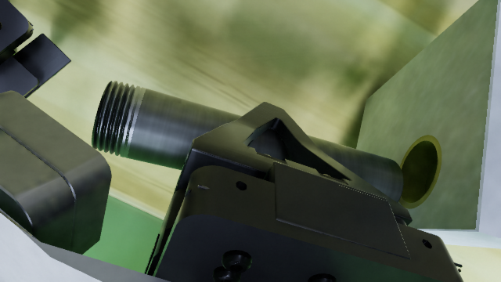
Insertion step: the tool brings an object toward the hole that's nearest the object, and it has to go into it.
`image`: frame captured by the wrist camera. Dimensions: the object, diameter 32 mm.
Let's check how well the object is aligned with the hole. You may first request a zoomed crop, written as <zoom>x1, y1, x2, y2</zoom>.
<zoom>310, 90, 480, 260</zoom>
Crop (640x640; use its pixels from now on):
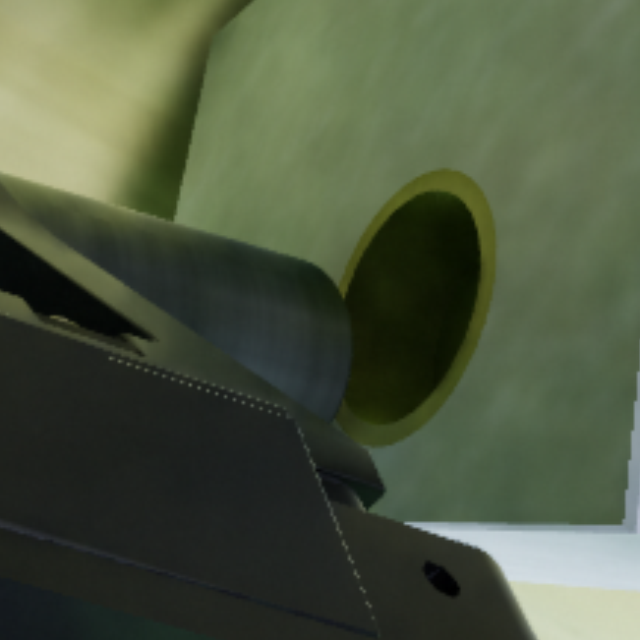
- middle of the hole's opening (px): (402, 306)
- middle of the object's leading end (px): (273, 361)
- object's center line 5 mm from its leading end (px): (246, 354)
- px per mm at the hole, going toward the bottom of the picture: 7.4
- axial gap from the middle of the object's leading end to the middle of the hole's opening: 6.3 mm
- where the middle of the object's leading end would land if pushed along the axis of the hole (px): (313, 374)
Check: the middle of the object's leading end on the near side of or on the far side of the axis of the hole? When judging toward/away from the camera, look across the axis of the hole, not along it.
far side
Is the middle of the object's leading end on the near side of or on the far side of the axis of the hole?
far side
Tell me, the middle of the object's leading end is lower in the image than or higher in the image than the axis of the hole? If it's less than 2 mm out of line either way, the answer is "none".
lower
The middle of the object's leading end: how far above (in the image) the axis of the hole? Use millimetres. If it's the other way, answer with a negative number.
-12.8
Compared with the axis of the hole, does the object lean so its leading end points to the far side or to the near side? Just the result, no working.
far side
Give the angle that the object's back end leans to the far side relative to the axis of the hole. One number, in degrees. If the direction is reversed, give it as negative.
-17
